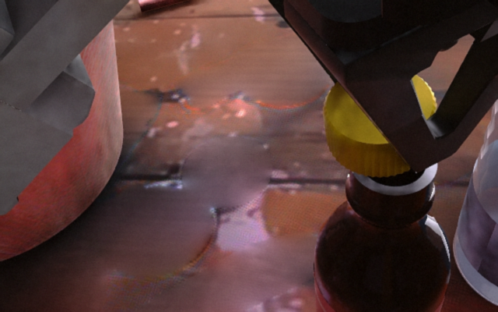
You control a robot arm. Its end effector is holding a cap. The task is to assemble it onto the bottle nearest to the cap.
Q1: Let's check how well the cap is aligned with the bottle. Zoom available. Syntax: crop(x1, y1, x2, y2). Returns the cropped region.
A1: crop(310, 50, 480, 220)
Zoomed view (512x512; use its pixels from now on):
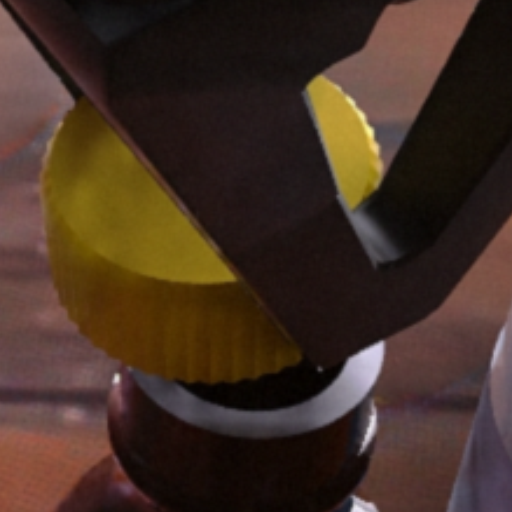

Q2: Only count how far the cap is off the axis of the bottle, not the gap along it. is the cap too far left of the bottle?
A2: yes

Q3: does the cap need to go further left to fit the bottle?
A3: no

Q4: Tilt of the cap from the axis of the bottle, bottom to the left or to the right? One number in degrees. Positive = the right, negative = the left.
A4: +4

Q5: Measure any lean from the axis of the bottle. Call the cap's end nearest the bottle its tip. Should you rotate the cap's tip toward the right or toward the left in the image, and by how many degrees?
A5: Toward the left, 4°

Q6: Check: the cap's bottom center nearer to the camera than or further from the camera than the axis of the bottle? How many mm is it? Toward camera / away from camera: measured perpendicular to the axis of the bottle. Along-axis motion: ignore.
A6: further, 6.1 mm

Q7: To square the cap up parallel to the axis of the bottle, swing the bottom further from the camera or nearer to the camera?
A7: nearer
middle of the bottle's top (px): [249, 333]
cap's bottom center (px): [209, 253]
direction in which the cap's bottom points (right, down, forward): [0.20, 0.59, 0.78]
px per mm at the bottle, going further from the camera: 7.9
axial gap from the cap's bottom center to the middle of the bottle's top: 4.4 mm
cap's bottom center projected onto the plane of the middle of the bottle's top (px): [206, 282]
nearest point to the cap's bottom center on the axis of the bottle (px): [253, 304]
